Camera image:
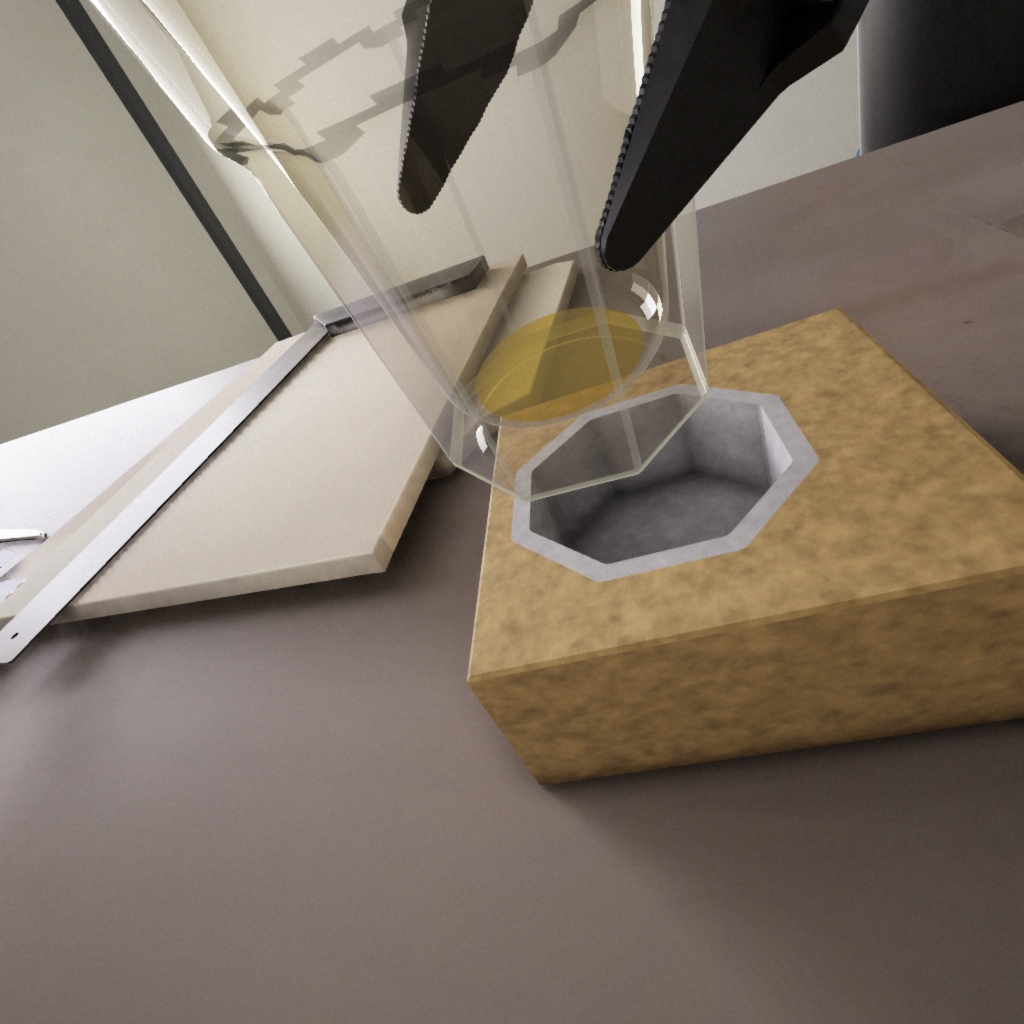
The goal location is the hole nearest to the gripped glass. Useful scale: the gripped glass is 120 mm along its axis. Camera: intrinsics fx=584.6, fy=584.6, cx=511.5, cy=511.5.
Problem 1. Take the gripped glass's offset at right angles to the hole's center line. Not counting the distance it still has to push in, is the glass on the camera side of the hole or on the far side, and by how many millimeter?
On the far side, 2.1 mm.

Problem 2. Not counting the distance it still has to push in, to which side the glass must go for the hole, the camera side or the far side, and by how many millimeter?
To the camera side, 2.1 mm.

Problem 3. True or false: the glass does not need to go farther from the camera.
True

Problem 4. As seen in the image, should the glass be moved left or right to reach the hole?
Right

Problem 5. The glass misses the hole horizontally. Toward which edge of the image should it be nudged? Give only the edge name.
right

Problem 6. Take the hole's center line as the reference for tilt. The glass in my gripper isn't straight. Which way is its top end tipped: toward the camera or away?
Toward the camera.

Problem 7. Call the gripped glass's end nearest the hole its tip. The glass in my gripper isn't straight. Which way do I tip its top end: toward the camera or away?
Away from the camera.
